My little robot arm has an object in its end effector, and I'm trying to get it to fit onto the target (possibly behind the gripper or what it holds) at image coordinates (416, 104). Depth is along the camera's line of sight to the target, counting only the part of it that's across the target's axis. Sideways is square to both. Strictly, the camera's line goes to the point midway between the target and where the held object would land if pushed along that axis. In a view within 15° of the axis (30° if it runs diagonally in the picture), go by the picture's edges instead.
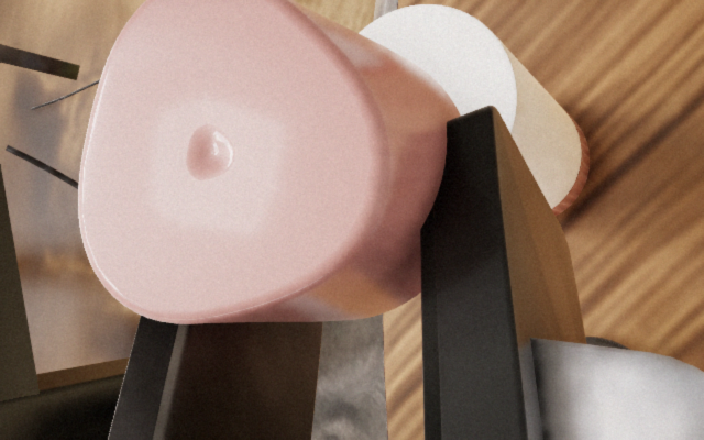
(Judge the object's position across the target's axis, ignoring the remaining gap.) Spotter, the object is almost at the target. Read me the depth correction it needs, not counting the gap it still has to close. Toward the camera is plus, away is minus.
-5.5 mm

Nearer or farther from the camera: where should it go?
farther

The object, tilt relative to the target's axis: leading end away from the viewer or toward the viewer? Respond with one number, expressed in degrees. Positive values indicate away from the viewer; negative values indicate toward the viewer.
-1
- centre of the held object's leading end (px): (342,182)
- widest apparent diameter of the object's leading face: 273 px
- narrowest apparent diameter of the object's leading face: 248 px
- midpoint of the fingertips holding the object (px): (368,230)
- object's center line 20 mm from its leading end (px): (239,159)
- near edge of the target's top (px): (511,136)
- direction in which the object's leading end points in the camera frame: [0.39, 0.05, 0.92]
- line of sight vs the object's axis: 24°
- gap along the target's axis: 27.1 mm
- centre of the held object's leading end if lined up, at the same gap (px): (333,60)
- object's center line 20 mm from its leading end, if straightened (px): (241,163)
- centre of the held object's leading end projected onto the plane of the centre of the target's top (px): (423,198)
